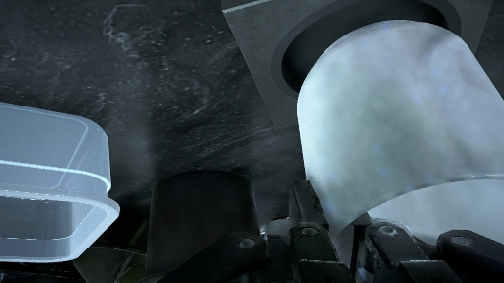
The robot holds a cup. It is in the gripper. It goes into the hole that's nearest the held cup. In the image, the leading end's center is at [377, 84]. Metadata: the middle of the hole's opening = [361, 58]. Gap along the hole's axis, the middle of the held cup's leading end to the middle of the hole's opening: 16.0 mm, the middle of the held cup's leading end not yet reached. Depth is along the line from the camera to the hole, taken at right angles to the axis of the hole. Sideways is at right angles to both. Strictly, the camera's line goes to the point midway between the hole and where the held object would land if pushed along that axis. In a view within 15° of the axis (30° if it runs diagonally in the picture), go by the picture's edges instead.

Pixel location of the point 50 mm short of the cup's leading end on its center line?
[406, 164]
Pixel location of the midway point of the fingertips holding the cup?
[317, 204]
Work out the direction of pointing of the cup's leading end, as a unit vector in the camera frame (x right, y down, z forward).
[-0.01, -0.76, 0.66]
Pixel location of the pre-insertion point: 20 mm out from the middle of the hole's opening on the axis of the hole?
[369, 93]
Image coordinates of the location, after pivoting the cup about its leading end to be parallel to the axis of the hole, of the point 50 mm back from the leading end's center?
[399, 185]
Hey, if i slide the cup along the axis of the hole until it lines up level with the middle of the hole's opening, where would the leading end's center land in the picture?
[371, 56]
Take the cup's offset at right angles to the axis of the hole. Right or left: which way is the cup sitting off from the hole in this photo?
right
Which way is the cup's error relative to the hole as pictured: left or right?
Right
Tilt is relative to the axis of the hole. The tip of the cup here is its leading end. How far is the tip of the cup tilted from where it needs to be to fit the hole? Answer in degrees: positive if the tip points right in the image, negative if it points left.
-4°
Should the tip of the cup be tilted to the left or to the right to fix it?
The tip should be tilted to the right.
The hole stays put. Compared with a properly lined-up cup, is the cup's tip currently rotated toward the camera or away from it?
The tip is rotated 19° away from the camera.
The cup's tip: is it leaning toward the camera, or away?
away
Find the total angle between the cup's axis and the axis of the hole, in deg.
19 deg
